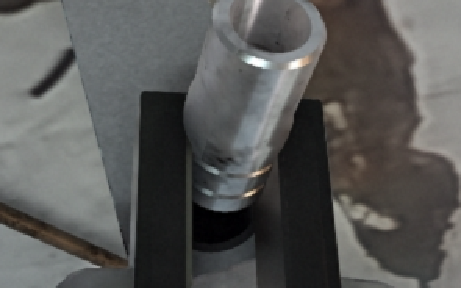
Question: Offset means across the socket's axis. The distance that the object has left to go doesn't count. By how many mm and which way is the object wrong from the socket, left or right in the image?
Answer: 1.9 mm right

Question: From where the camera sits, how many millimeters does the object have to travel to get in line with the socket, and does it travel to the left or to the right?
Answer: 1.9 mm, to the left

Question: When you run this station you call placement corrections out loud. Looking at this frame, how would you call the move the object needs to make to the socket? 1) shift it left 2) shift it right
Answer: 1

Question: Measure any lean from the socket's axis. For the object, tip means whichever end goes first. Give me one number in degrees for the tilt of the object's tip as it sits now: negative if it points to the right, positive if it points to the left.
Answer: +13°

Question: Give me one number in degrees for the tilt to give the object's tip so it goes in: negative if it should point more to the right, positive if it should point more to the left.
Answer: -13°

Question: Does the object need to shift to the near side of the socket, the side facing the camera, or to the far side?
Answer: far

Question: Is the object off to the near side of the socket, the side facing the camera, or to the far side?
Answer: near

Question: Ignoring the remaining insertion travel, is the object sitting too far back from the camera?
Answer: No.
